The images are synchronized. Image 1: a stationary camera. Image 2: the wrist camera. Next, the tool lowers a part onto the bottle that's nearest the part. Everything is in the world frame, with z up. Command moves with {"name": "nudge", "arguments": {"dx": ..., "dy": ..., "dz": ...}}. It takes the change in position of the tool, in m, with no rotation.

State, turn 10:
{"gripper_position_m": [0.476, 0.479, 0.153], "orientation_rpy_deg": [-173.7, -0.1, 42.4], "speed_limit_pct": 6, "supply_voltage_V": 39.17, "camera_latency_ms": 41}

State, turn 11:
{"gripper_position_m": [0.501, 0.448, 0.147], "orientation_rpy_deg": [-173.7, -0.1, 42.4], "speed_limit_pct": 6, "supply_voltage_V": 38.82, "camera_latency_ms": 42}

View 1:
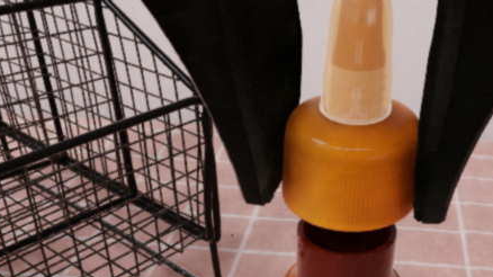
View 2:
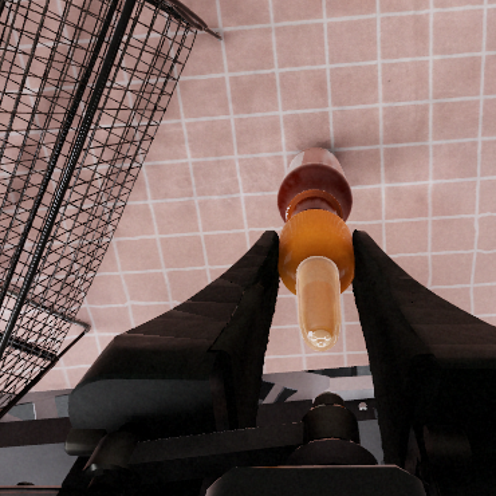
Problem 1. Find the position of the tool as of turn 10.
[0.476, 0.479, 0.153]
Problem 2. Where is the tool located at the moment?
[0.501, 0.448, 0.147]
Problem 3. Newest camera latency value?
42 ms
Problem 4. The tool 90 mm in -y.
{"name": "nudge", "arguments": {"dx": 0.000, "dy": -0.090, "dz": 0.000}}
